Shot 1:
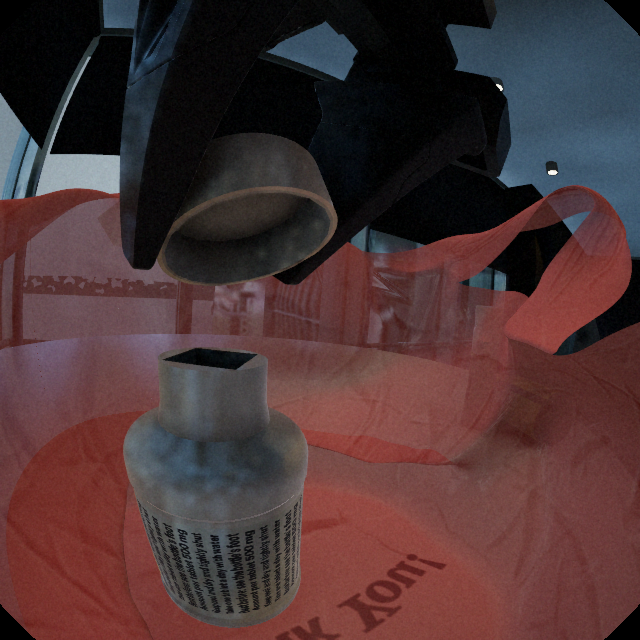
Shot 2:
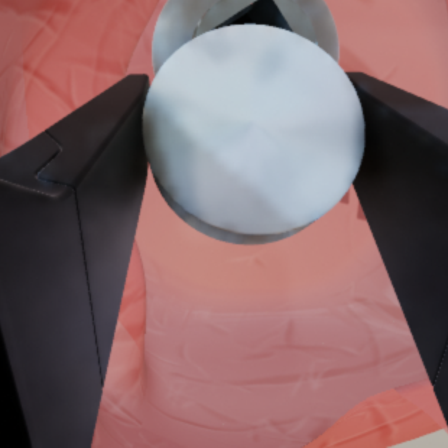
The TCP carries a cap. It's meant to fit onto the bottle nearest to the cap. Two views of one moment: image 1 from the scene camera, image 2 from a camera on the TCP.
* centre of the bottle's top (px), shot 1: (212, 356)
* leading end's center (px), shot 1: (249, 247)
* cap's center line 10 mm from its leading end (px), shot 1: (241, 210)
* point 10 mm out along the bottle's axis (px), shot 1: (213, 321)
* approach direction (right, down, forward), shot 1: [-0.07, 1.00, 0.07]
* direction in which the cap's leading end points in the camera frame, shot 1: [0.29, 0.94, -0.19]
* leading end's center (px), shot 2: (245, 144)
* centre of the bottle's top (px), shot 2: (255, 51)
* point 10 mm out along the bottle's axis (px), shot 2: (260, 50)
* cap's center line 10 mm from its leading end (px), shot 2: (250, 128)
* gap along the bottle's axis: 2.8 cm
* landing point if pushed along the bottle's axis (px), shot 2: (235, 127)
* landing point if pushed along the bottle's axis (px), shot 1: (242, 375)

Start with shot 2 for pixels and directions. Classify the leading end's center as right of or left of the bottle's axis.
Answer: left

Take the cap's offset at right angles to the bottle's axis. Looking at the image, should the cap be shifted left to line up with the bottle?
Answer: No

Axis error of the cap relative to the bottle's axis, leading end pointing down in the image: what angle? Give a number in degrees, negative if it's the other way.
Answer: +25.3

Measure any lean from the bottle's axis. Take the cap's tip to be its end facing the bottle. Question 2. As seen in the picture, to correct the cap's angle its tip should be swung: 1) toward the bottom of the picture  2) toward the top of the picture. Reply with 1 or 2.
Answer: 2

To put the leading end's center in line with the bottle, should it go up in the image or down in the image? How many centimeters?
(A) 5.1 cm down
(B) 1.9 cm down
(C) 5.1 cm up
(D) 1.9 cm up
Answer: D

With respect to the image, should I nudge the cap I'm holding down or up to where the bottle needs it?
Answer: up

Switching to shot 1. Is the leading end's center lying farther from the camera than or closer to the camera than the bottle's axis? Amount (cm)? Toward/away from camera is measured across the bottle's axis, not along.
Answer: 1.8 cm closer

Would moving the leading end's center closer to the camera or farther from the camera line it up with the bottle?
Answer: farther
